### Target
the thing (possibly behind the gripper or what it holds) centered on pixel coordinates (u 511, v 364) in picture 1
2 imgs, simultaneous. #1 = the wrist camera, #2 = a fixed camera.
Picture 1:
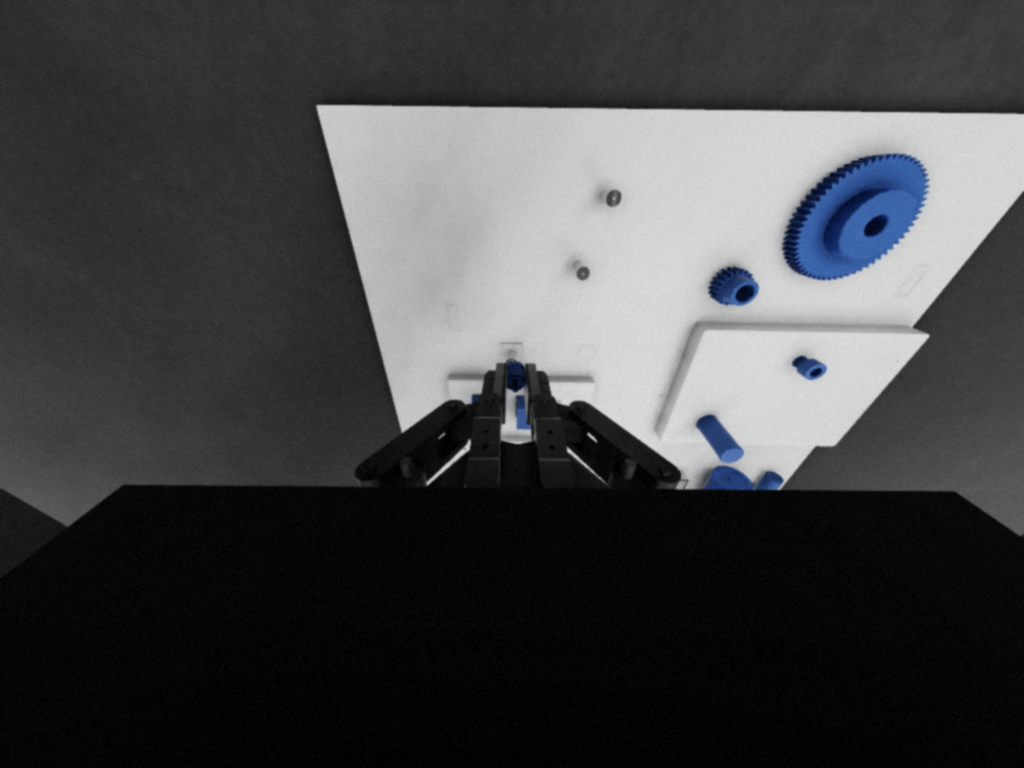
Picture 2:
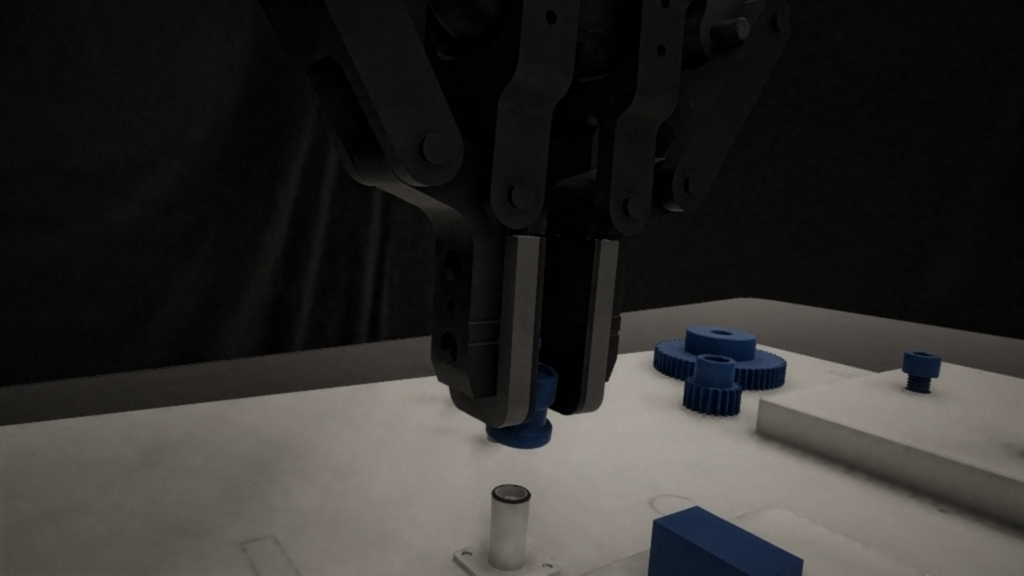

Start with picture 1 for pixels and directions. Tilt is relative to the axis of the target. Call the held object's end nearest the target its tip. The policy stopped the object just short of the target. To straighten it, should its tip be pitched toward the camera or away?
Its tip should be pitched away from the camera.
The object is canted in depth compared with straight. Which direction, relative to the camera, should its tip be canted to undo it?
Away from the camera
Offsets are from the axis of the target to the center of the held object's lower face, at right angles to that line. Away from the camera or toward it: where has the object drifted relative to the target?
Toward it
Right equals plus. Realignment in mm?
-3 mm
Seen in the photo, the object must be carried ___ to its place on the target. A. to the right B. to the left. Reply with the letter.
B
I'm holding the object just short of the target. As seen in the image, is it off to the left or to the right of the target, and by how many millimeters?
To the right, 3 mm
